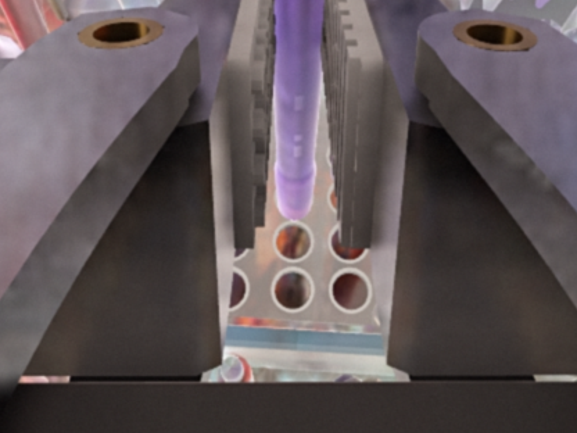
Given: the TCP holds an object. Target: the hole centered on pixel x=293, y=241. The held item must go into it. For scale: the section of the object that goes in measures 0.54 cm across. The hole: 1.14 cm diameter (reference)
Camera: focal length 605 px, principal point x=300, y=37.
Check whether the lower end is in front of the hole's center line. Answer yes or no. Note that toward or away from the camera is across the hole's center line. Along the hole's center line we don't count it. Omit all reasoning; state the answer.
no
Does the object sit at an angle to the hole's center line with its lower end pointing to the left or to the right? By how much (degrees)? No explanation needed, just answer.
0°
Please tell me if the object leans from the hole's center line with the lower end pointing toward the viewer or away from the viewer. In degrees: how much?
0°
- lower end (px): x=294, y=219
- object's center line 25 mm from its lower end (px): x=294, y=193
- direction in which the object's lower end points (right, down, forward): [-0.02, 0.56, 0.83]
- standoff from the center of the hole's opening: 4.9 mm
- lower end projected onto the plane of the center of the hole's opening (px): x=294, y=224
